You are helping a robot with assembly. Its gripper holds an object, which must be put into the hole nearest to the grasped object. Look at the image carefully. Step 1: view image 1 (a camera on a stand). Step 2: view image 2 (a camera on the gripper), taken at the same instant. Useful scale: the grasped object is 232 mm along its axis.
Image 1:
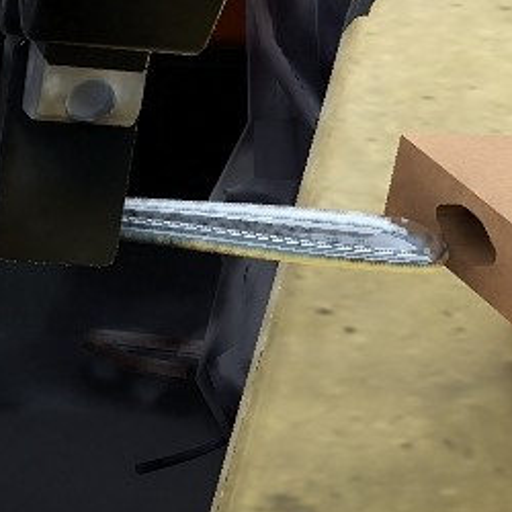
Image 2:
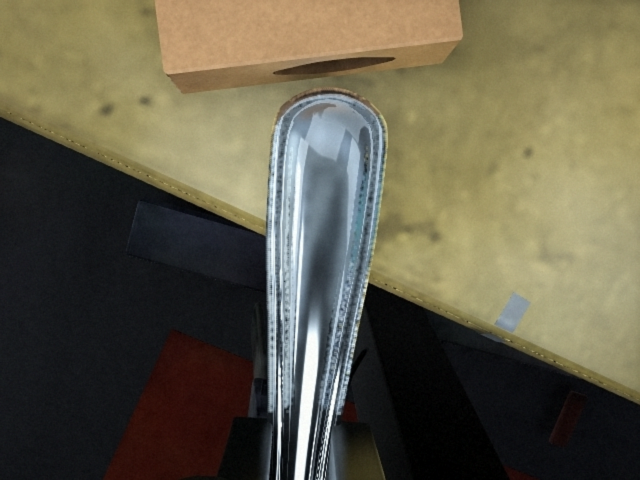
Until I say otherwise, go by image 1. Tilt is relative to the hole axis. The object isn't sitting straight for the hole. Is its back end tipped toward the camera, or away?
Away
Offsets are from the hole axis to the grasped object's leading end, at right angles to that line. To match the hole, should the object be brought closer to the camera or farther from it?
Closer
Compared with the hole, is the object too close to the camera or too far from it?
Too far
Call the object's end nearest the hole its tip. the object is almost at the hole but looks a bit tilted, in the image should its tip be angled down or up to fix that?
its tip should be angled up.
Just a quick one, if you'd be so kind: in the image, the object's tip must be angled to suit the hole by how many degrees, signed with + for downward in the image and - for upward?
-4°
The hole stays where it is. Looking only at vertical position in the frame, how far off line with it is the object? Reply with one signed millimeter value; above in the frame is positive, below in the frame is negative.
-2.4 mm
